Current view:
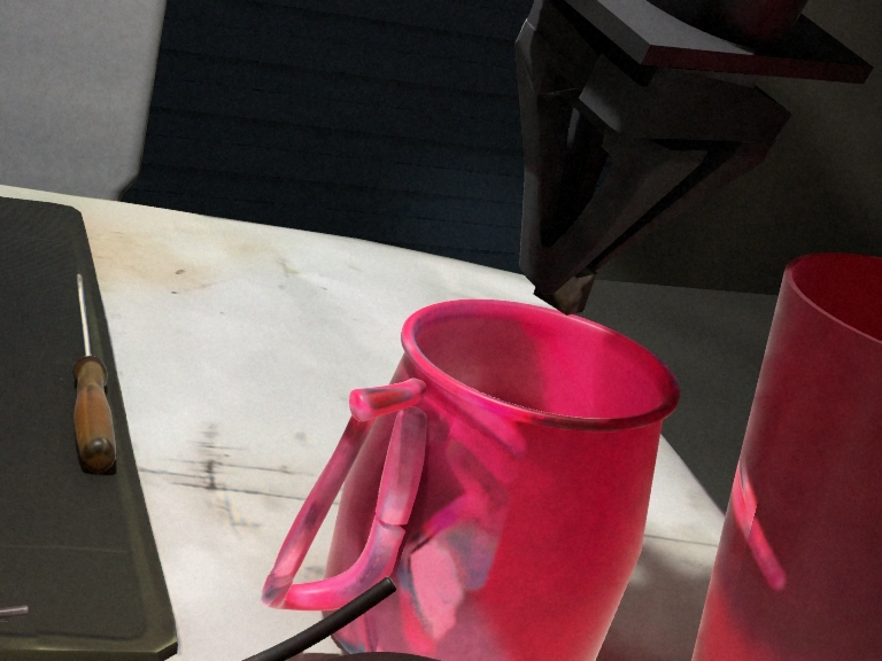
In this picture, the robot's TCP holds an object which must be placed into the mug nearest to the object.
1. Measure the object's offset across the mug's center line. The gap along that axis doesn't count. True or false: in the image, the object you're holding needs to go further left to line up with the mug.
True
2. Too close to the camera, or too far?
Too close.
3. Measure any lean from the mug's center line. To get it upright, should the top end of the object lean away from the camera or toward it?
away
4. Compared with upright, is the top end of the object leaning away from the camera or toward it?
toward
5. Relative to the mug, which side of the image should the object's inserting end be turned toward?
Right
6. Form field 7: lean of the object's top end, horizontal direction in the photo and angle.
Right, 3°
